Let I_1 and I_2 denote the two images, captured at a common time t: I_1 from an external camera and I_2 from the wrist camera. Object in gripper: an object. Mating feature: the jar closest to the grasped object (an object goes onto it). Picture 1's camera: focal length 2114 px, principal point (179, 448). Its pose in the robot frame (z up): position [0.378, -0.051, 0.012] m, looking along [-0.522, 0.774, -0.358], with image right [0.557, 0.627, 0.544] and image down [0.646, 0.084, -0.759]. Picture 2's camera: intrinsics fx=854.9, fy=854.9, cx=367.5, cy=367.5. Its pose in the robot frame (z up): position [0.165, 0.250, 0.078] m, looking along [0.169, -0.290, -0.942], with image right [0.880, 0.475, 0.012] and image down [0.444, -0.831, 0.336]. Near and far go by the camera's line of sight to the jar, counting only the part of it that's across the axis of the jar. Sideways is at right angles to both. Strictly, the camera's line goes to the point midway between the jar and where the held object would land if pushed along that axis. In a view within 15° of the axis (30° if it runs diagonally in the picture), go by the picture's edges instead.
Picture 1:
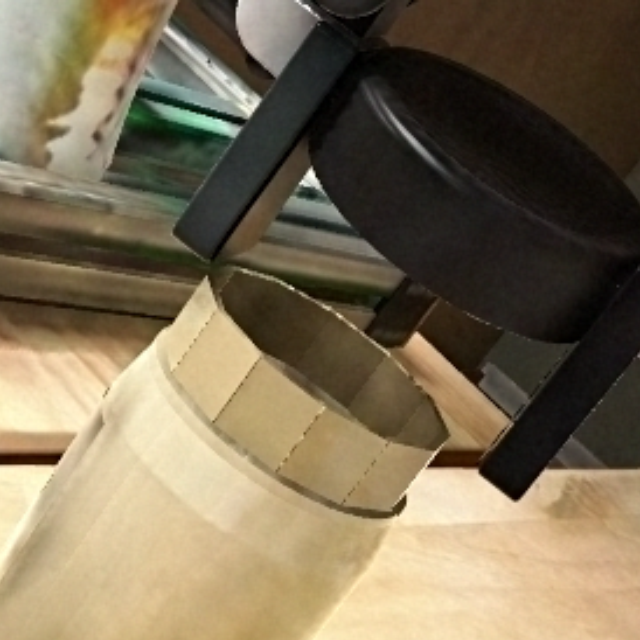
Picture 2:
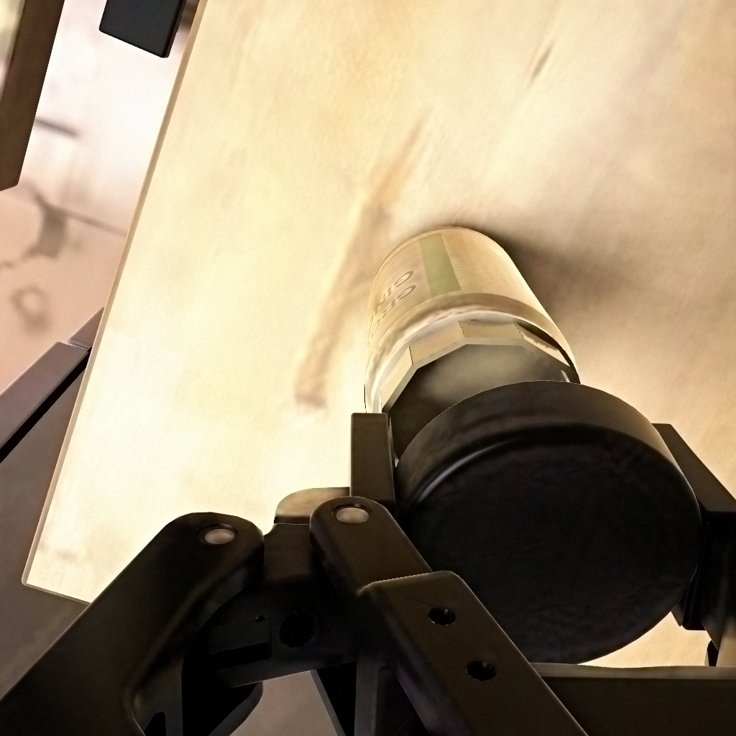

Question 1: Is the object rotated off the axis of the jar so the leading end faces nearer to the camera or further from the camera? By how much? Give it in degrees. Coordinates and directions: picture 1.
Further, 7°
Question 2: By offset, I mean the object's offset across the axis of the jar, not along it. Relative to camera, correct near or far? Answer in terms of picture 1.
Far
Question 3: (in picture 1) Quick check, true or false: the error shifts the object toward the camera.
True
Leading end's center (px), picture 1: (452, 233)
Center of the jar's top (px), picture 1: (329, 355)
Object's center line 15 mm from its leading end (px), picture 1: (513, 149)
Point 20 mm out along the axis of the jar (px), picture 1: (408, 246)
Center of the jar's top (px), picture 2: (485, 438)
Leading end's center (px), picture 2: (529, 503)
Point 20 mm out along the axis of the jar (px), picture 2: (501, 485)
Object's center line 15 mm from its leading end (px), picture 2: (546, 561)
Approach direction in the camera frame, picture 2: [-0.01, -0.34, 0.94]
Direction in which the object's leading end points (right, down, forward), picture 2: [-0.01, -0.45, 0.89]
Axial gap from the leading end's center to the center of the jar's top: 25.4 mm
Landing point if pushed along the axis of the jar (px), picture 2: (505, 441)
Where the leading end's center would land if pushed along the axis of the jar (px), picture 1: (349, 372)
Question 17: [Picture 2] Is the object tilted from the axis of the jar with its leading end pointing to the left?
No
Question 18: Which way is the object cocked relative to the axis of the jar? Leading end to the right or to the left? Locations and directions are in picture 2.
Right
